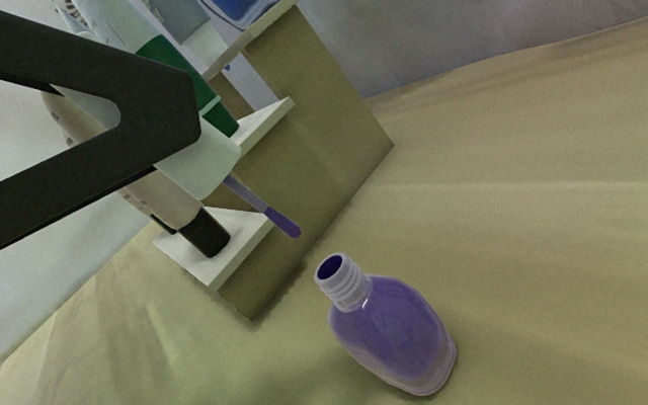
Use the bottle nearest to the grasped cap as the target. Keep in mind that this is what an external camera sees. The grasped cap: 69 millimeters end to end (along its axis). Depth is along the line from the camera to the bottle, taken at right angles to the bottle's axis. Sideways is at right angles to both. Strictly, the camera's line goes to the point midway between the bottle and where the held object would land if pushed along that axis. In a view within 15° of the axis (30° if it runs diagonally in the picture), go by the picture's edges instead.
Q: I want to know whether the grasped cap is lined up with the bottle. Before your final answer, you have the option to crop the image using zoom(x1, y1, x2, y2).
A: zoom(220, 150, 370, 300)
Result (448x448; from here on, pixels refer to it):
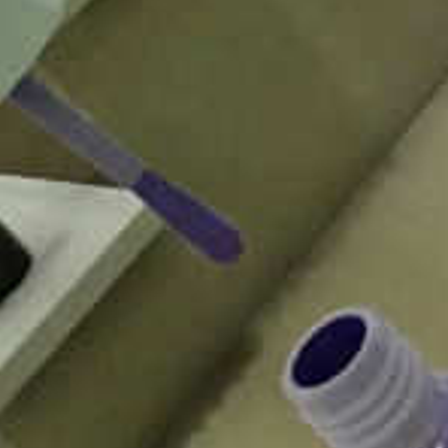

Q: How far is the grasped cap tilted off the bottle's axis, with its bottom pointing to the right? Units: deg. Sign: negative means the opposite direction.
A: 8.1

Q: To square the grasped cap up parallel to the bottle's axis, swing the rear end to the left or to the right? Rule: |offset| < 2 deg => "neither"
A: right

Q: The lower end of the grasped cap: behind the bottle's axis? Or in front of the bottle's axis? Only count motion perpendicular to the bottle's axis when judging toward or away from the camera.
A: behind

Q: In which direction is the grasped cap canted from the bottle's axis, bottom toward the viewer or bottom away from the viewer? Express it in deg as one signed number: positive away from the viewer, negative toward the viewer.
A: 0.2

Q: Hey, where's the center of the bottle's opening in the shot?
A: (328, 350)

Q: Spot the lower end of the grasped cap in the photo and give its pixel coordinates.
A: (234, 252)

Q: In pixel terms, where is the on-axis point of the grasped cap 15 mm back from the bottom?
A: (113, 159)

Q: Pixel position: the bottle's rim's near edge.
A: (344, 367)

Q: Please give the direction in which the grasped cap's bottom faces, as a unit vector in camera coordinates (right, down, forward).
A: [0.70, 0.59, 0.40]

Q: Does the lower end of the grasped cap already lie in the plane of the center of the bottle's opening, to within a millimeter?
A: no

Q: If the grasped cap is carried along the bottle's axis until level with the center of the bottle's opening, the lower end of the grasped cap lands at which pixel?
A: (320, 344)

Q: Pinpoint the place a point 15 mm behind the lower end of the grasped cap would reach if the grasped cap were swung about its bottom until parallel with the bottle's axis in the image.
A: (129, 142)
